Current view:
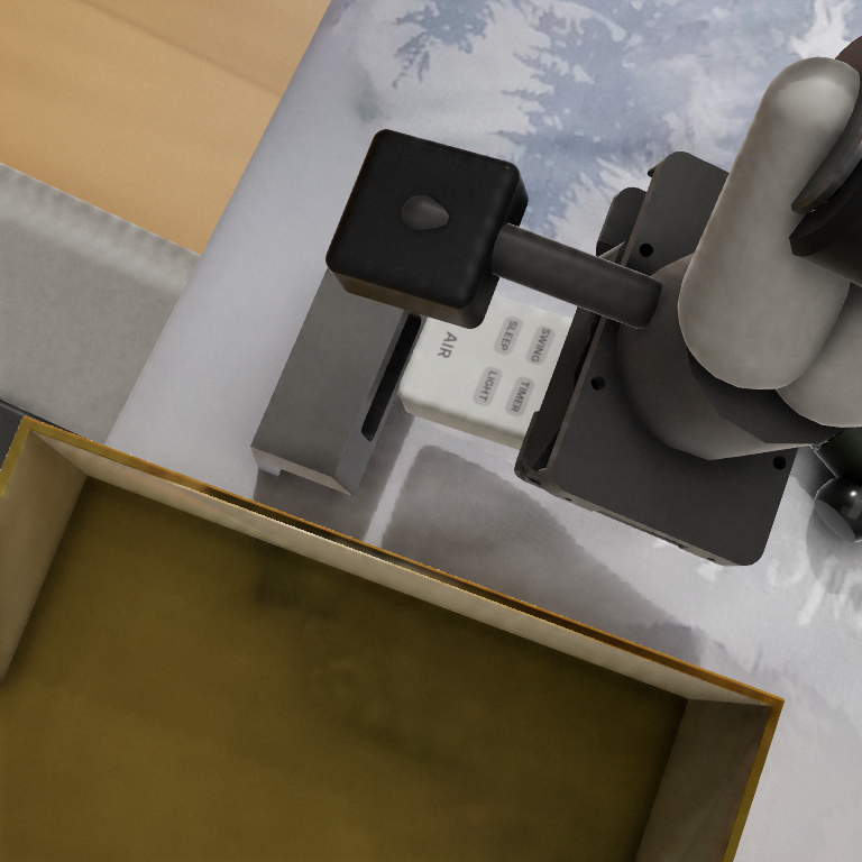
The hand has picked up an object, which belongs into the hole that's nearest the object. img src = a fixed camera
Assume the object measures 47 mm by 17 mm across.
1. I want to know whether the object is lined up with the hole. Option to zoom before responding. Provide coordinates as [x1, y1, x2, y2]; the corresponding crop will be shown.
[200, 190, 570, 560]
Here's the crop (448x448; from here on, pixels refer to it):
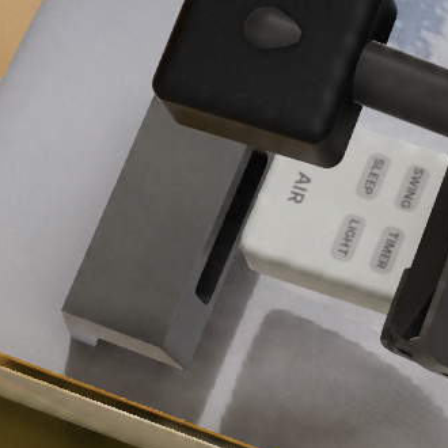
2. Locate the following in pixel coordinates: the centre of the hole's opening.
[232, 223]
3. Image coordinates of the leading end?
[267, 188]
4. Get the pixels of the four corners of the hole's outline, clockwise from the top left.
[258, 138], [269, 158], [207, 307], [193, 292]
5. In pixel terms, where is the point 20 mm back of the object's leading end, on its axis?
[331, 208]
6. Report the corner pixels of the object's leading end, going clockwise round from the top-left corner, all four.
[291, 111], [298, 135], [244, 264], [234, 243]
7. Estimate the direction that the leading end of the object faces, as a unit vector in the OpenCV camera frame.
[-0.92, -0.30, 0.25]
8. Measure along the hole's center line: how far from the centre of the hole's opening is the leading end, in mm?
6 mm
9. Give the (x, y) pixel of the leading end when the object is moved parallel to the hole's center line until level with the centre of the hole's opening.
[247, 181]
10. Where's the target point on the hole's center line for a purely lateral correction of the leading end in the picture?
[252, 230]
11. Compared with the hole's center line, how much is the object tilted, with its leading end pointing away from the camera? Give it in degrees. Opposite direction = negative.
0
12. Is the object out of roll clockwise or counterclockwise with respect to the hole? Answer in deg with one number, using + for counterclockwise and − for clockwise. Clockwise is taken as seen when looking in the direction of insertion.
-7
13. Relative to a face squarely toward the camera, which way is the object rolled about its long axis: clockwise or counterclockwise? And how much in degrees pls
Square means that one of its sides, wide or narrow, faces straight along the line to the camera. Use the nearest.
20° clockwise
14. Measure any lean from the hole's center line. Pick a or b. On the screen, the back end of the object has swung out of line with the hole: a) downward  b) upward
b
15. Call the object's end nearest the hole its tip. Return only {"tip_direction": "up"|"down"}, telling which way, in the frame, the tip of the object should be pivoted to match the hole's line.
{"tip_direction": "up"}
